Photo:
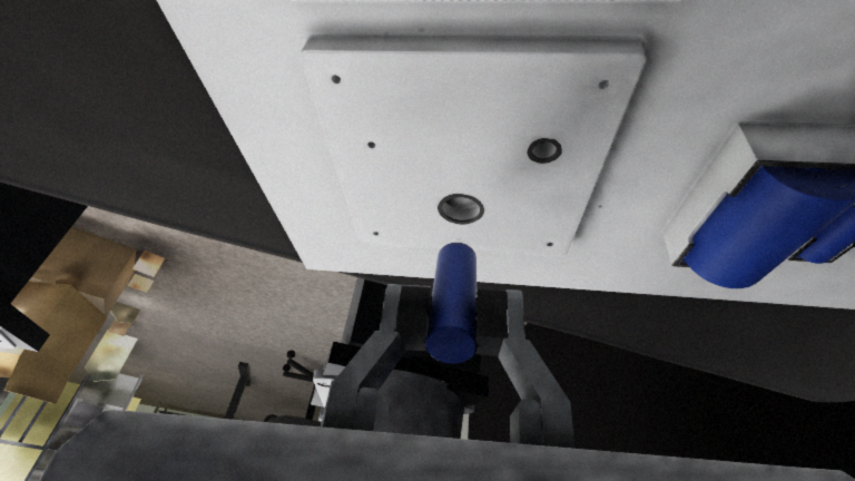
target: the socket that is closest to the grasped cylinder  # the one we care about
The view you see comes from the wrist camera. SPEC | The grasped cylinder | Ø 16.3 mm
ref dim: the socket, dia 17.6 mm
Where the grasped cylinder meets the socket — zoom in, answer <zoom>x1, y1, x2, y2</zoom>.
<zoom>340, 120, 680, 460</zoom>
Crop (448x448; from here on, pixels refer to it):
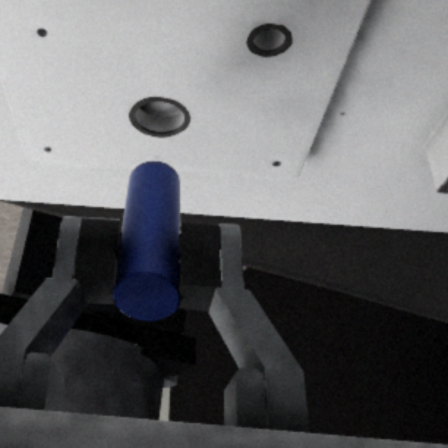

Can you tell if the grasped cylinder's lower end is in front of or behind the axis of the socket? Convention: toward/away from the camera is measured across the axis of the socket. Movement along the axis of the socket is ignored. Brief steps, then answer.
Leading end at (154, 182), socket at (159, 118)
Gap along the axis ≈ 30.7 mm
Pushed straight in, it lands at (160, 109)
Its miss has a component of 9.2 px toward the viewer
Scale that way ≈ 1.85 px/mm
Offset = 9.2 / 1.85 = 5.0 mm
Answer: in front

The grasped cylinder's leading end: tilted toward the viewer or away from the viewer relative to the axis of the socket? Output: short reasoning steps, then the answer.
If it were straight, the grasped cylinder would be seen about 57° from end-on
It's seen about 34° from end-on
Its rear end leans 57 - 34 = 23° toward the viewer, so its leading end points away from the viewer
Answer: away

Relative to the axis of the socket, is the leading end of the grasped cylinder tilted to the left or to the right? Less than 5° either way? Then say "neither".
neither

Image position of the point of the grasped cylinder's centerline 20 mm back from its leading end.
(151, 220)

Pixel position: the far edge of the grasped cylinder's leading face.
(152, 202)

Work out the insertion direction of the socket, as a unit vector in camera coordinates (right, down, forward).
[0.11, -0.81, 0.58]

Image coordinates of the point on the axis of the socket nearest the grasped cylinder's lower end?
(153, 190)
